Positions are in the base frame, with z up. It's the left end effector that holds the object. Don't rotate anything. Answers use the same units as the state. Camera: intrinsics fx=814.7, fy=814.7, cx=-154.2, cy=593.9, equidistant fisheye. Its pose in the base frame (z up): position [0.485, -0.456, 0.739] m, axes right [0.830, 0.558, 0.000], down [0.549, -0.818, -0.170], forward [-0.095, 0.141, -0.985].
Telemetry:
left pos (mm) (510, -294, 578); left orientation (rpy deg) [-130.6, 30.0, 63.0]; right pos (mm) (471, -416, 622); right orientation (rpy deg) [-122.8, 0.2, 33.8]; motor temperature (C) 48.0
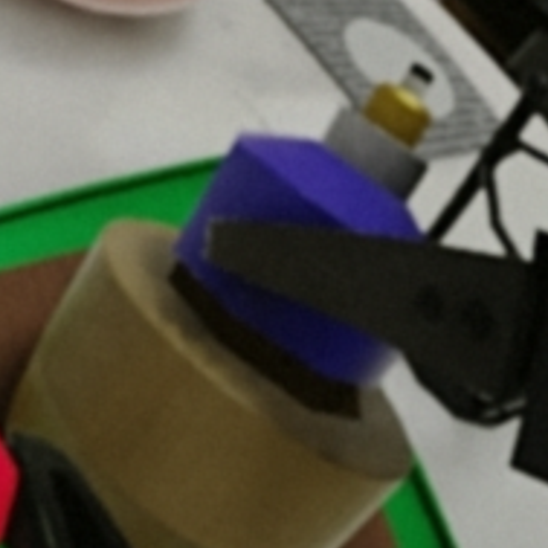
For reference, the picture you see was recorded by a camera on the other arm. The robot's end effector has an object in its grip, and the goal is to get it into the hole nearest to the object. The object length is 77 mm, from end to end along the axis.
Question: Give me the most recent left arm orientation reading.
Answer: [-130.6, 30.0, 63.0]
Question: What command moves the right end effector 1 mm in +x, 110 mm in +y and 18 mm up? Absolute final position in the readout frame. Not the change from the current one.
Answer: (472, -306, 640)
